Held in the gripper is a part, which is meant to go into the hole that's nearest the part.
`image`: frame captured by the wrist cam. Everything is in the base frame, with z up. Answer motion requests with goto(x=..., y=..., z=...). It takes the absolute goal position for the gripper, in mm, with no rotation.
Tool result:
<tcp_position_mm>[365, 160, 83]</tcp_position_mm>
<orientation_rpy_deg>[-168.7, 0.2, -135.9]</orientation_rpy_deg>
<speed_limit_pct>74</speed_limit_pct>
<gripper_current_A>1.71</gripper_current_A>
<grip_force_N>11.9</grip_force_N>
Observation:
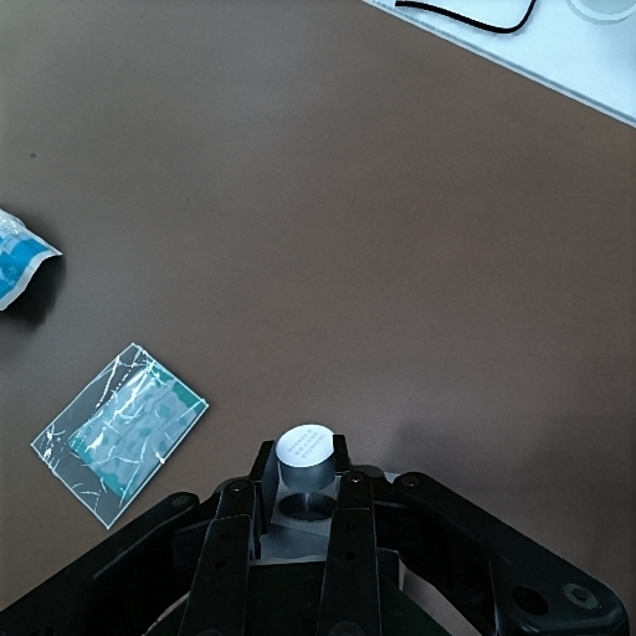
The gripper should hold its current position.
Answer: goto(x=365, y=160, z=83)
